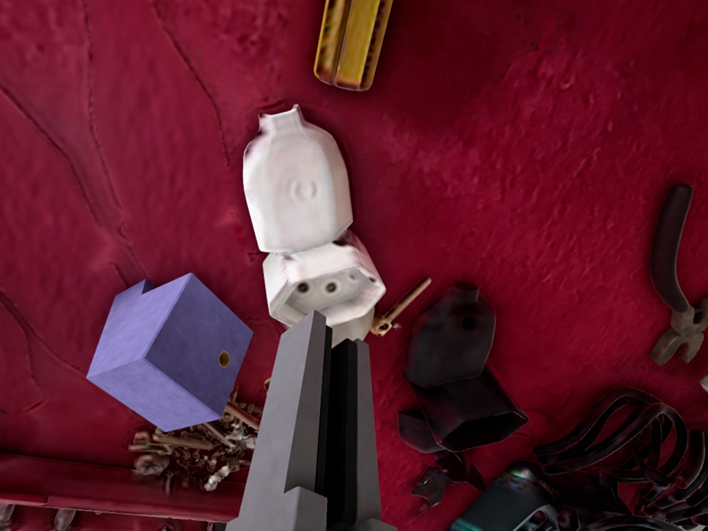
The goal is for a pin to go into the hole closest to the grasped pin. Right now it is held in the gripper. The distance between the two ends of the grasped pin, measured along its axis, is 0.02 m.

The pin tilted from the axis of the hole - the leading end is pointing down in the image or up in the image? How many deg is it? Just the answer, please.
Down, 11°
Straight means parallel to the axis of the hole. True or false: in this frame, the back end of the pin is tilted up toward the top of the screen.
True
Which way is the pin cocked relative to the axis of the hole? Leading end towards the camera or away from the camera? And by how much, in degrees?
Away, 2°
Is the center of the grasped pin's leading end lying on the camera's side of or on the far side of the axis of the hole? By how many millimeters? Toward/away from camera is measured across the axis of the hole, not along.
Camera's side, 6.5 mm
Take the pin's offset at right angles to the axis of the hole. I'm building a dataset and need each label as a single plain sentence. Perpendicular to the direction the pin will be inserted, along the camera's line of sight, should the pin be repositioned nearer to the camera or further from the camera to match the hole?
It should be repositioned further from the camera.
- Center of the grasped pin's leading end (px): [266, 386]
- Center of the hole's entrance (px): [224, 359]
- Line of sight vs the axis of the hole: 46°
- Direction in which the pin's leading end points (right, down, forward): [-0.75, 0.49, 0.43]
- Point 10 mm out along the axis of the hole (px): [248, 351]
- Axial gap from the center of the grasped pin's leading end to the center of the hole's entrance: 19.1 mm
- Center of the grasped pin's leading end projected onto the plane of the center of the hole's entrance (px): [217, 400]
